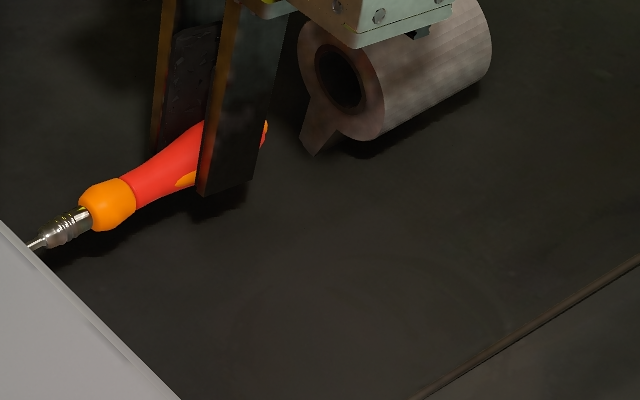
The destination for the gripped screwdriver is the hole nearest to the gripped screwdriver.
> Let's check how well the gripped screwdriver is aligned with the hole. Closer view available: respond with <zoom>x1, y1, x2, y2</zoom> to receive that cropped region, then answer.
<zoom>80, 0, 410, 330</zoom>
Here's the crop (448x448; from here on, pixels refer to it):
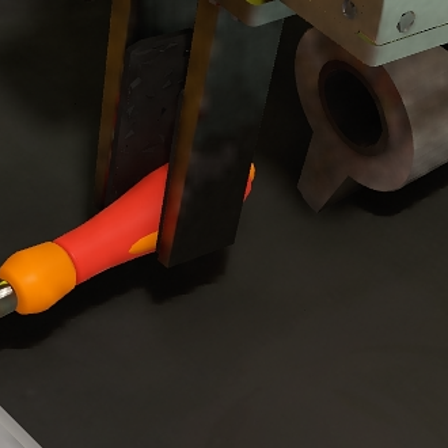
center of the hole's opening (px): (353, 109)
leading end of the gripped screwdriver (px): (249, 163)
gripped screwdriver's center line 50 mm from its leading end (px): (102, 242)
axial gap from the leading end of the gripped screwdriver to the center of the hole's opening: 34.8 mm
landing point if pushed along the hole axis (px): (345, 111)
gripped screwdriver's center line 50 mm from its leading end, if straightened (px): (102, 242)
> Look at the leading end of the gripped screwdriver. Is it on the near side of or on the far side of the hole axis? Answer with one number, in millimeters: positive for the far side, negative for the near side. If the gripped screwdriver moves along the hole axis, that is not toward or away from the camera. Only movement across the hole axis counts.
4.2
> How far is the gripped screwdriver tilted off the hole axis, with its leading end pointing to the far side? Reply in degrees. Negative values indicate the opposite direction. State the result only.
0
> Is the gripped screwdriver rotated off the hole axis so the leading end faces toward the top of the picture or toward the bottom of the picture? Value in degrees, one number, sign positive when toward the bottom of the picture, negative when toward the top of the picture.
0
